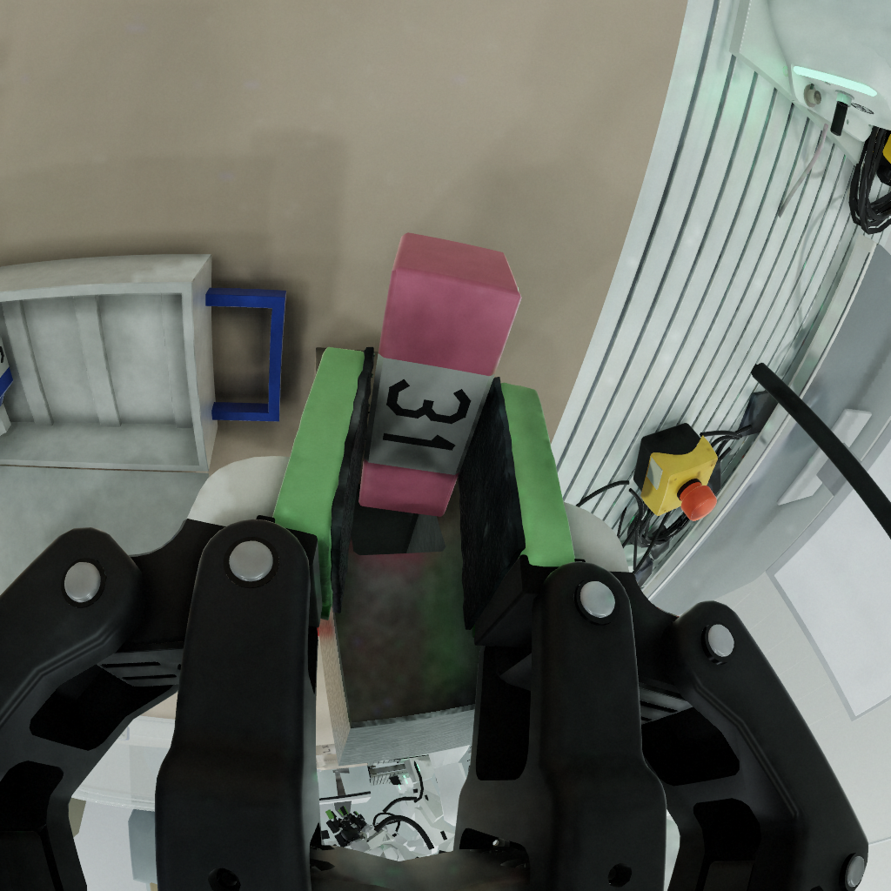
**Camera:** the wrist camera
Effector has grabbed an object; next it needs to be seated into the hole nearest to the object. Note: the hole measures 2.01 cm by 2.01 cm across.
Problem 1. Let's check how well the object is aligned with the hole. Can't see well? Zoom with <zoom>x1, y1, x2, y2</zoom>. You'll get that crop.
<zoom>130, 80, 680, 630</zoom>
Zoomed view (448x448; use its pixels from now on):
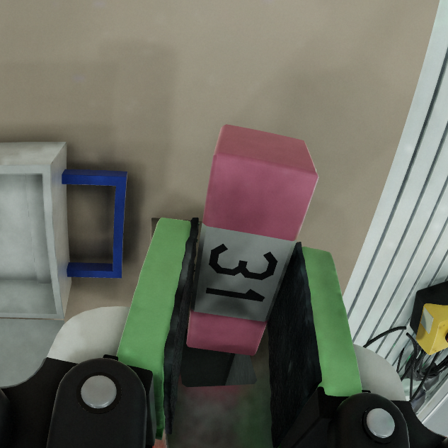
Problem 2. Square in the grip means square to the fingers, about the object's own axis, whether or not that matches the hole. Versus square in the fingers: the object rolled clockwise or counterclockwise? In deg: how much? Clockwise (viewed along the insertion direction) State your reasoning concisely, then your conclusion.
Across its leading end, its midline runs from (189, 322) to (255, 331)
Square in the fingers, that would run from (189, 322) to (255, 331)
So it's rolled about 0°
Answer: 0°
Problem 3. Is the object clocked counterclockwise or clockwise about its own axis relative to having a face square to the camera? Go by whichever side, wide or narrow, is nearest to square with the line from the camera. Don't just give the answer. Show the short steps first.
Across its leading end, its midline runs from (189, 322) to (255, 331)
Square to the camera, that would run from (190, 319) to (254, 334)
So it's rolled about 7° counterclockwise
Answer: counterclockwise
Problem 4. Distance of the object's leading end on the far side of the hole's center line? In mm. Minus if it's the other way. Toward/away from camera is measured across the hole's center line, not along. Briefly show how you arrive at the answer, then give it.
Leading end at (222, 327), hole at (214, 355)
Gap along the axis ≈ 2.9 mm
Pushed straight in, it lands at (220, 334)
Its miss has a component of 22.4 px away from the camera
Scale that way ≈ 2.58 px/mm
Offset = 22.4 / 2.58 = 8.7 mm
Answer: 8.7
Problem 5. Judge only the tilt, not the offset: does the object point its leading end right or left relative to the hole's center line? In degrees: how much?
right, 1°
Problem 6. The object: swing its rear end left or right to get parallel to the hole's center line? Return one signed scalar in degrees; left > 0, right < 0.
-1
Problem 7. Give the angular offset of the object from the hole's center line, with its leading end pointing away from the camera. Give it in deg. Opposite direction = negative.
5
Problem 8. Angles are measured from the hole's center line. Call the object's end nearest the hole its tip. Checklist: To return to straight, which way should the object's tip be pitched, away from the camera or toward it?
The tip should be pitched 5° toward the camera.
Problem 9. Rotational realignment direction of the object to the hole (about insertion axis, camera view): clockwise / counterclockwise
counterclockwise
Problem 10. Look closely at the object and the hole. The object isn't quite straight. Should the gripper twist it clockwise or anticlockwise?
anticlockwise
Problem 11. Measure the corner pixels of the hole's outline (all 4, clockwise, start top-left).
(174, 329), (241, 329), (258, 383), (182, 387)
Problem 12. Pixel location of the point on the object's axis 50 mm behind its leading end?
(262, 162)
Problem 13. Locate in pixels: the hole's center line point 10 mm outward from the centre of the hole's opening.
(221, 330)
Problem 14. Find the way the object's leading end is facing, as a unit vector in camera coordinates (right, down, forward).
[-0.22, 0.70, 0.68]
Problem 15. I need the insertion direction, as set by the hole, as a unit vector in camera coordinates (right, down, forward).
[-0.25, 0.75, 0.61]
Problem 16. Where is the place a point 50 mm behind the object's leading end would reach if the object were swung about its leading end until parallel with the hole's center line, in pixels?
(269, 157)
